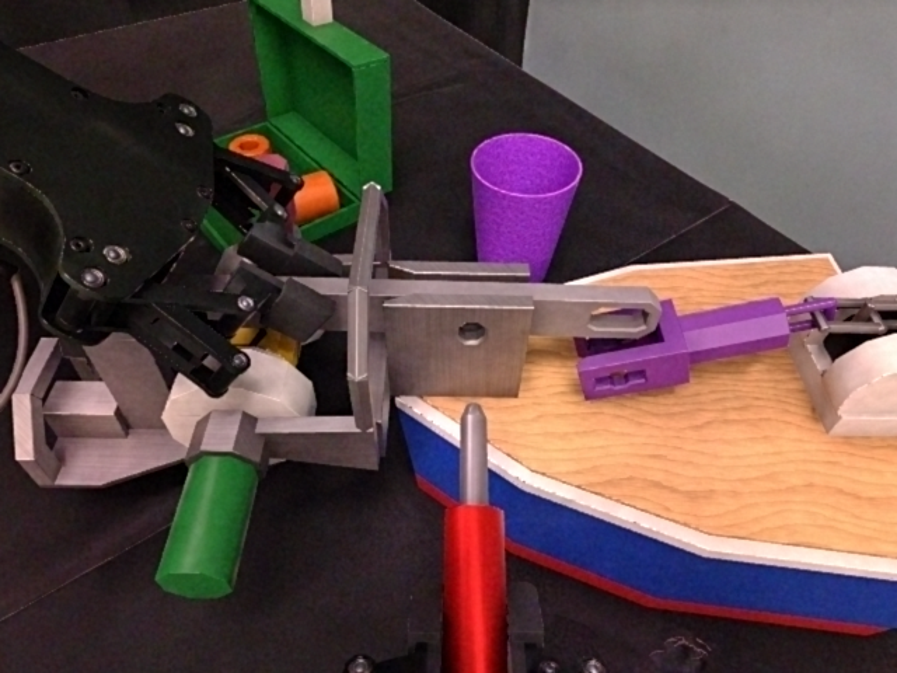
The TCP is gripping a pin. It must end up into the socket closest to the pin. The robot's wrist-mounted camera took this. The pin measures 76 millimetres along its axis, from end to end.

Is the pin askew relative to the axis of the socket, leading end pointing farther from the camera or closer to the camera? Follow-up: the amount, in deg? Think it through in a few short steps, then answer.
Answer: Leading end at (473, 405)
50 mm back along its center line: (474, 575)
If it were straight, that would be at (476, 566)
The difference has a component of 11.2 px farther from the camera
At about 1.43 px/mm, that's 11.2 / 1.43 = 7.8 mm
Its tail end leans asin(7.8 / 50) = 9° that way, so its leading end points closer to the camera
=> 9° closer
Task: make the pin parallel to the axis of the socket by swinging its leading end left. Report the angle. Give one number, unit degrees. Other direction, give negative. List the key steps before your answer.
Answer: Leading end at (473, 405)
50 mm back along its center line: (474, 575)
If it were straight, that would be at (476, 566)
The difference has a component of 2.6 px left
At about 3.84 px/mm, that's 2.6 / 3.84 = 0.7 mm
Its tail end leans asin(0.7 / 50) = 1° that way, so its leading end points right
=> 1
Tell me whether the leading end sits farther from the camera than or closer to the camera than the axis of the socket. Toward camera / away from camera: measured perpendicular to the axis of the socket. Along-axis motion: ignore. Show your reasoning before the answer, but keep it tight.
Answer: Leading end at (473, 405), socket at (472, 333)
Gap along the axis ≈ 32.1 mm
Pushed straight in, it lands at (471, 327)
Its miss has a component of 5.9 px closer to the camera
Scale that way ≈ 1.93 px/mm
Offset = 5.9 / 1.93 = 3.1 mm
=> closer
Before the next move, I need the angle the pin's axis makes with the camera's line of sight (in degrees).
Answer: 64
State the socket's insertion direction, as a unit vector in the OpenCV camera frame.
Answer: [0.01, -0.75, 0.66]
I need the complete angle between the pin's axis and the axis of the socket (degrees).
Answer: 9
